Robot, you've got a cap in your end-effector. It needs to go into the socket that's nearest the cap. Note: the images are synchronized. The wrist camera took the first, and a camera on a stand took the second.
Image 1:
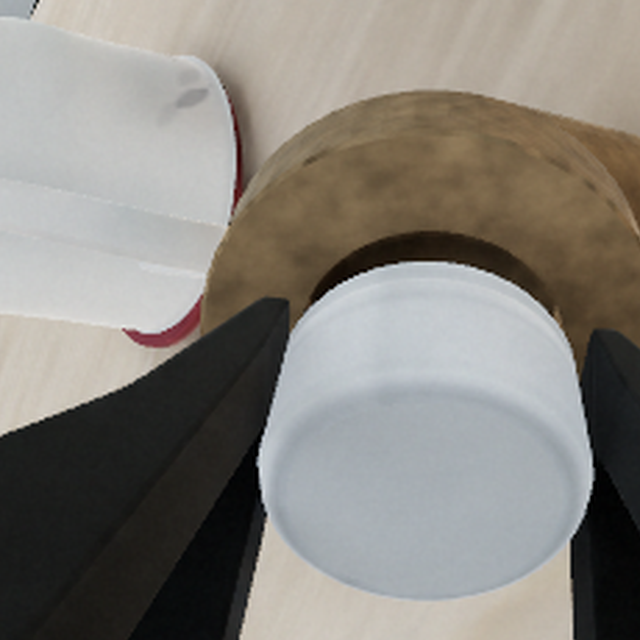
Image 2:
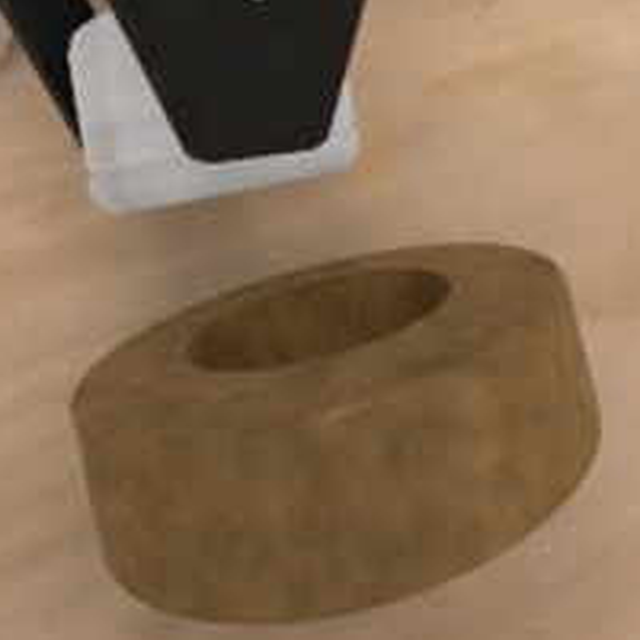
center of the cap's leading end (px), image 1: [428, 372]
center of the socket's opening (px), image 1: [431, 349]
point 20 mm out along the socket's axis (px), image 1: [428, 439]
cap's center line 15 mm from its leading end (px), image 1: [425, 460]
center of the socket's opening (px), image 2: [318, 312]
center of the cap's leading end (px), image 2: [233, 190]
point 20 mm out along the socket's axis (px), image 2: [281, 160]
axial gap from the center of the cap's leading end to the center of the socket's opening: 18.1 mm
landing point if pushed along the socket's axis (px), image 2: [267, 336]
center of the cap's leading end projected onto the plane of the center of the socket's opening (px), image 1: [430, 296]
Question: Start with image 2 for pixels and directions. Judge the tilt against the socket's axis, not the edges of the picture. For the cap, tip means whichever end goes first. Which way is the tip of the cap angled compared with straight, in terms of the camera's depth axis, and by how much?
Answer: Toward the camera, 2.3°
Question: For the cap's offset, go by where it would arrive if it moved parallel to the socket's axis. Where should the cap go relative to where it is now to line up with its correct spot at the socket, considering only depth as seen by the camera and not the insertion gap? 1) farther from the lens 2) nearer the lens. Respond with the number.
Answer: 1
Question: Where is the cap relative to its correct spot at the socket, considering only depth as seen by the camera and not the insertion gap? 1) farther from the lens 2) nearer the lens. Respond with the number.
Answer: 2
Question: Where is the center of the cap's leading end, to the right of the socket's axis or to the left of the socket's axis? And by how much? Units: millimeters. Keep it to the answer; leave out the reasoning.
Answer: 6.8 mm left
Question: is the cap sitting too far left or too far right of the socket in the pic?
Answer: too far left
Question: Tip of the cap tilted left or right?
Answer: Left
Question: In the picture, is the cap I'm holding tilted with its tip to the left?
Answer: Yes
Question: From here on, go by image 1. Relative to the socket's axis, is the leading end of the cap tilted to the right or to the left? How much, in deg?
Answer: 0.2 degrees left
